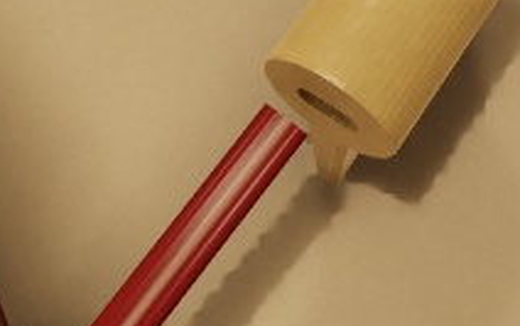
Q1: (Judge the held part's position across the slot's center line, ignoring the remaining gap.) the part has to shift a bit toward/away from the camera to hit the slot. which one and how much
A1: away, 2.0 mm
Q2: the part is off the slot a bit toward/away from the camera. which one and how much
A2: toward, 2.0 mm
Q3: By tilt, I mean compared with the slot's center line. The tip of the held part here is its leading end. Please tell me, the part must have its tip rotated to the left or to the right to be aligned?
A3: To the left.
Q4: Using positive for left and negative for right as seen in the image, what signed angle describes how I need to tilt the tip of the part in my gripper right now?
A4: 2°
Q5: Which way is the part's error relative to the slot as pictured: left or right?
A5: Left
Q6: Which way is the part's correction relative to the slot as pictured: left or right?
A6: Right
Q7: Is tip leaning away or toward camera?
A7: toward
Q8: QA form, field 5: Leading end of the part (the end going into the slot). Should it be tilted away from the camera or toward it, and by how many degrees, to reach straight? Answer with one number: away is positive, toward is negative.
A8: 10°
